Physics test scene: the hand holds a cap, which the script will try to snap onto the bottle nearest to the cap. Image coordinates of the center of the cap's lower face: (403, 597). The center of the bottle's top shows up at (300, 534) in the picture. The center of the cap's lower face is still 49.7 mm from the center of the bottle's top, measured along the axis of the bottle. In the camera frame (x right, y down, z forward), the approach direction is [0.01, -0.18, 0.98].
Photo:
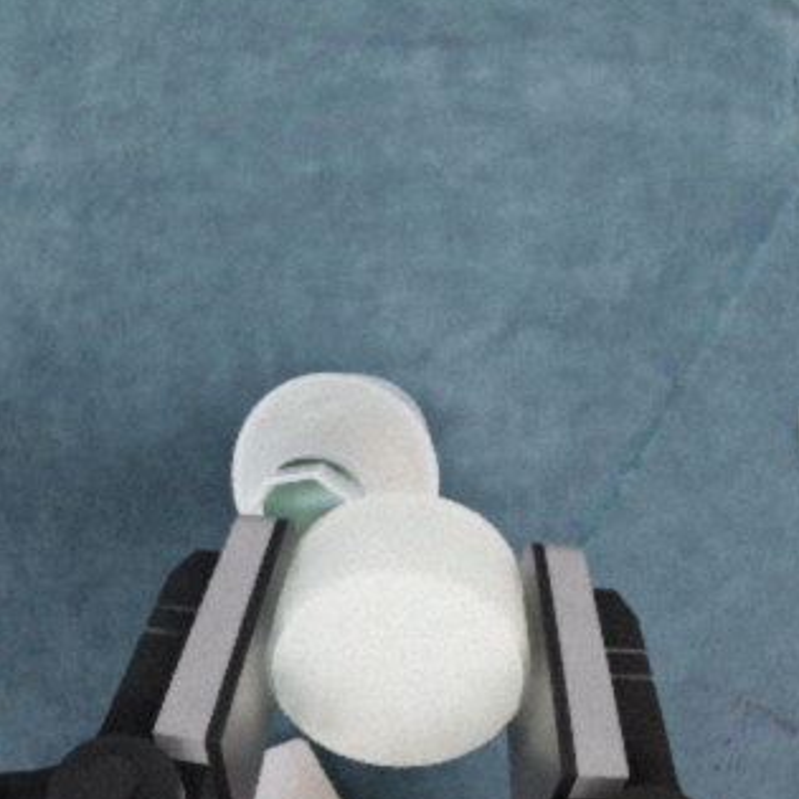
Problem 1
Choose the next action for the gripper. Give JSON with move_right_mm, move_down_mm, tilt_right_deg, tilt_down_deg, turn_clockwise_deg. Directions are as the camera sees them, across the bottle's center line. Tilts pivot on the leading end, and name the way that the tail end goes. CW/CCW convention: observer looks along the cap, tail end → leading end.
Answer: {"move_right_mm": -21.4, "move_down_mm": 2.5, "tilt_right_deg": 2, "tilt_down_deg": -18, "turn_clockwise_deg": 0}

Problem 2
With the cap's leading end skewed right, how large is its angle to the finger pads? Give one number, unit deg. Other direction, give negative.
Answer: 0
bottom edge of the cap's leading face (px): (404, 685)
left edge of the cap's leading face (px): (285, 594)
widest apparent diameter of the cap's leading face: 237 px
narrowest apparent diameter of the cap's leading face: 193 px
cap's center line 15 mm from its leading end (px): (397, 672)
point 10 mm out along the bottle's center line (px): (292, 545)
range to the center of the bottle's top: 14.6 cm
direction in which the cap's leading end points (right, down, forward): [0.04, -0.48, 0.88]
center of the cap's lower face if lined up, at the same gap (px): (245, 613)
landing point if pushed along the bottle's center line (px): (406, 522)
